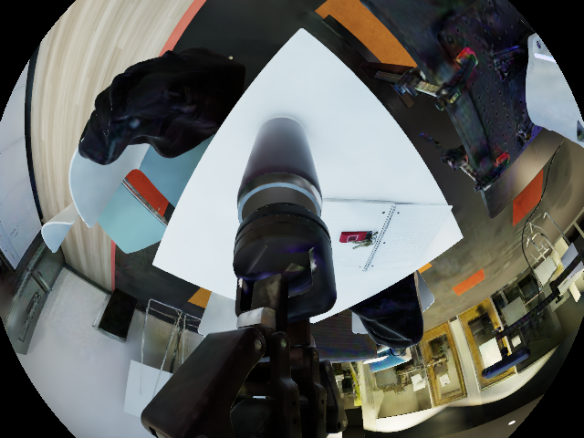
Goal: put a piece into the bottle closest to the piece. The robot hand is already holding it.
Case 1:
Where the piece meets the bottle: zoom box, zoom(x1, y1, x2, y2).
zoom(200, 130, 380, 310)
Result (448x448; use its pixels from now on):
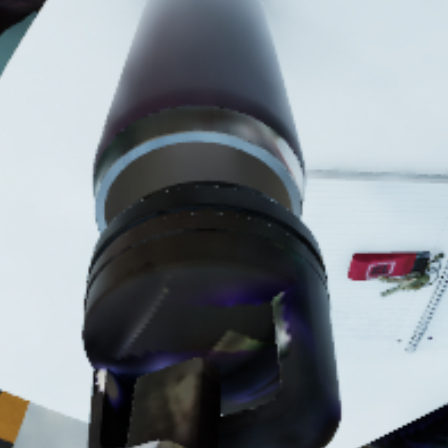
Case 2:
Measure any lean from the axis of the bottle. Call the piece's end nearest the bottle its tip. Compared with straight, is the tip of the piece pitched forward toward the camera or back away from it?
The tip is pitched back away from the camera.
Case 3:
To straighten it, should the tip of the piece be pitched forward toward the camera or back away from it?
The tip should be pitched forward toward the camera.
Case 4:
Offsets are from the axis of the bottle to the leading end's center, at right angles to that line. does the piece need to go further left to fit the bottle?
yes
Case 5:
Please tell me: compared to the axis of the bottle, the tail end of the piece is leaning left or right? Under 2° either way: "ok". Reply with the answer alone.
ok
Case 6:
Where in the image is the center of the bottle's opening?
(198, 220)
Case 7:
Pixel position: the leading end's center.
(207, 265)
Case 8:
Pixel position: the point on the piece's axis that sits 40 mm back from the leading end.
(207, 360)
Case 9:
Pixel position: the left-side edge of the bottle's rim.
(103, 219)
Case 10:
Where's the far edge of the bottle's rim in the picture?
(198, 283)
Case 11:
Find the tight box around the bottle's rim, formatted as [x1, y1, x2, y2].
[104, 140, 292, 282]
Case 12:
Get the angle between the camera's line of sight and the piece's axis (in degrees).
43°
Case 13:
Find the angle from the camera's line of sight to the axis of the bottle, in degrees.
42°
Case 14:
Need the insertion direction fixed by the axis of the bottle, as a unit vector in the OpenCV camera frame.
[-0.03, -0.67, 0.75]
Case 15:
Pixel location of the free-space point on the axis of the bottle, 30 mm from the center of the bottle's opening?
(196, 280)
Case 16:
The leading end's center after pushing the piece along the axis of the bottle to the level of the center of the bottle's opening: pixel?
(207, 220)
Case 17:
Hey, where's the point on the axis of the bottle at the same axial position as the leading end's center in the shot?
(197, 264)
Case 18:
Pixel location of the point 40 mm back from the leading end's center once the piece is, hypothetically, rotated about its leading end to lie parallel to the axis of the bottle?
(207, 364)
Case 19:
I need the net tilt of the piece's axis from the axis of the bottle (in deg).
3°
